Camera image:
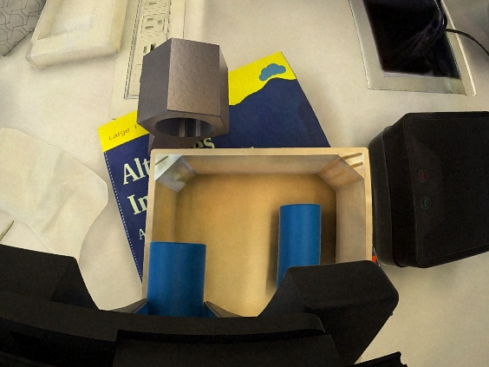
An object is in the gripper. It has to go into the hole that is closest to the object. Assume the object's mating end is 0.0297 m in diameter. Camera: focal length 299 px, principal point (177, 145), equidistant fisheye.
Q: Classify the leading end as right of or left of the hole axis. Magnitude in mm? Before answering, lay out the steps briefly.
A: Leading end at (178, 242), hole at (184, 128)
Gap along the axis ≈ 63.0 mm
Pushed straight in, it lands at (183, 126)
Its miss has a component of 0.9 px left
Scale that way ≈ 1.79 px/mm
Offset = 0.9 / 1.79 = 0.5 mm
=> left, 0.5 mm
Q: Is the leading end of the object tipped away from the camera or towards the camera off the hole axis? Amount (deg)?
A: away, 4°
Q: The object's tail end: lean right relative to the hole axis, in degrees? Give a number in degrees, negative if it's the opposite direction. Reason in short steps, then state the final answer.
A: Leading end at (178, 242)
30 mm back along its center line: (175, 299)
If it were straight, that would be at (175, 298)
The difference has a component of 0.5 px left
At about 1.94 px/mm, that's 0.5 / 1.94 = 0.3 mm
Its tail end leans asin(0.3 / 30) = 1° that way, so its leading end points right
=> -1
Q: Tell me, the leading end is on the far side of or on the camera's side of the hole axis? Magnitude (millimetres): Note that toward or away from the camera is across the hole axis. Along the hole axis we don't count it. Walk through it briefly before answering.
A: Leading end at (178, 242), hole at (184, 128)
Gap along the axis ≈ 63.0 mm
Pushed straight in, it lands at (183, 126)
Its miss has a component of 1.3 px towards the camera
Scale that way ≈ 0.57 px/mm
Offset = 1.3 / 0.57 = 2.3 mm
=> camera's side, 2.3 mm
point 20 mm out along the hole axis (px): (182, 162)
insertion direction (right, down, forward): [0.04, -0.96, 0.26]
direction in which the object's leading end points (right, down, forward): [0.05, -0.94, 0.33]
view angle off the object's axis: 89°
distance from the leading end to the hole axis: 2.3 mm
